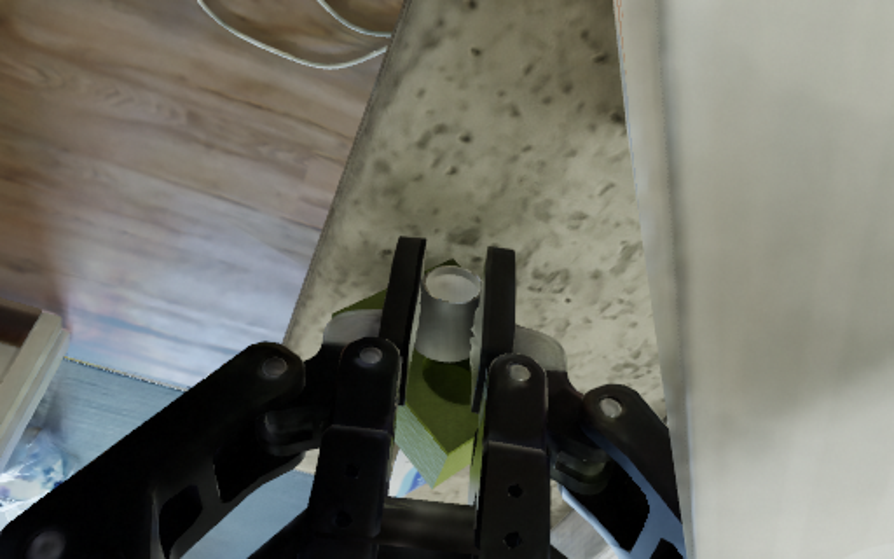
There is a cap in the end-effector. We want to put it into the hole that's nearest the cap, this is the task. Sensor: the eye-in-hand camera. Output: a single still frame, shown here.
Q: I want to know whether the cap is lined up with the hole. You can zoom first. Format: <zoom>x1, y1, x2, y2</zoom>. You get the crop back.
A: <zoom>310, 240, 550, 480</zoom>
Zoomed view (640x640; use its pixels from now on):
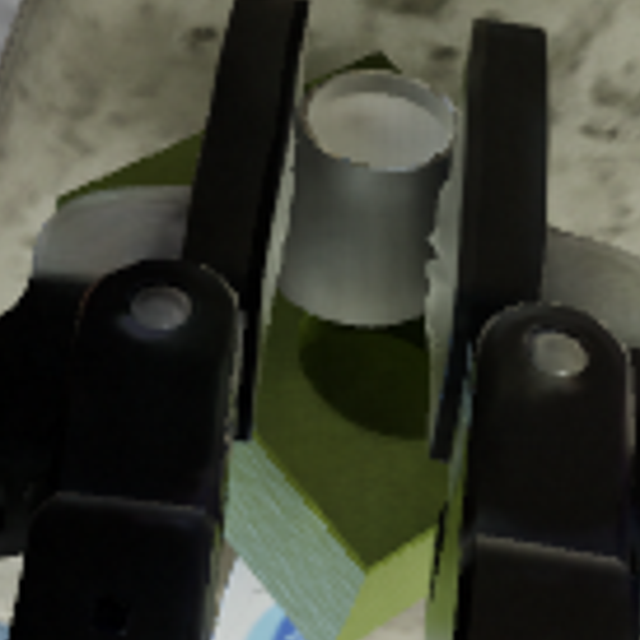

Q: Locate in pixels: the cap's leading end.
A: [359, 265]

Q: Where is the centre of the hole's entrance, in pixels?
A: [398, 353]

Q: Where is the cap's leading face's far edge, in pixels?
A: [386, 207]

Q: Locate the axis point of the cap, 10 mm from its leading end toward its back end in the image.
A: [369, 186]

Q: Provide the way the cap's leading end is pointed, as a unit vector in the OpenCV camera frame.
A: [-0.10, 0.78, 0.61]

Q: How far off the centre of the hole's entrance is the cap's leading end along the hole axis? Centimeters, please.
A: 0.99 cm

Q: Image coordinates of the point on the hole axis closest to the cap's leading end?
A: [422, 295]

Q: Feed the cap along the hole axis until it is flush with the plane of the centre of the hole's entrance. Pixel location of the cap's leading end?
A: [336, 323]

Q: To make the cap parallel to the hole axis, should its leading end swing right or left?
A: Left

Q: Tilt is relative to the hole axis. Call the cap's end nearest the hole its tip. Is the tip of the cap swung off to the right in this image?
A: Yes.

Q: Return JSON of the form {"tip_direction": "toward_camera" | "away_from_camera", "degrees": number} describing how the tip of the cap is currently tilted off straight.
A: {"tip_direction": "toward_camera", "degrees": 7}

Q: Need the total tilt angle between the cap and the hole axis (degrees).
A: 12
